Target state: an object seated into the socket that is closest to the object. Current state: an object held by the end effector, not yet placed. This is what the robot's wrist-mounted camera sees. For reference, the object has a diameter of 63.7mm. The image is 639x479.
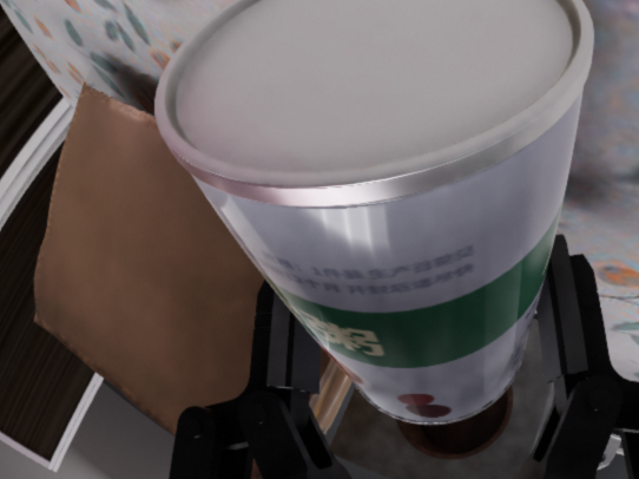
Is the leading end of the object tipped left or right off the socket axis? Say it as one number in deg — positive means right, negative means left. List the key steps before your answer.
Leading end at (433, 336)
50 mm back along its center line: (417, 265)
If it were straight, that would be at (375, 282)
The difference has a component of 40.3 px right
At about 3.77 px/mm, that's 40.3 / 3.77 = 10.7 mm
Its rear end leans asin(10.7 / 50) = 12° that way, so its leading end points left
Answer: -12

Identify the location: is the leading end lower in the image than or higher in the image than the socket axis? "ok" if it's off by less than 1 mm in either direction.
Higher

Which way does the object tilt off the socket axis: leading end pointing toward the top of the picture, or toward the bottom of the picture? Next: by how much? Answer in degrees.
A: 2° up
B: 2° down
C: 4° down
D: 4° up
C

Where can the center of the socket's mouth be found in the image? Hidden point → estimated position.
(451, 401)

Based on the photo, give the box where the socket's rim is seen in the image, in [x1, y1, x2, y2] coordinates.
[399, 349, 507, 454]

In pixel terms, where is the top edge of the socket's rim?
(449, 349)

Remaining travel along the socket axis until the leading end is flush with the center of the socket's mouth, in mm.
Can't tell exactly from this far: probably 105 to 134 mm. A closer look would help.

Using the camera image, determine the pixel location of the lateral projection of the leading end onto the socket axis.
(365, 354)

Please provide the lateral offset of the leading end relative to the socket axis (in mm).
26.2
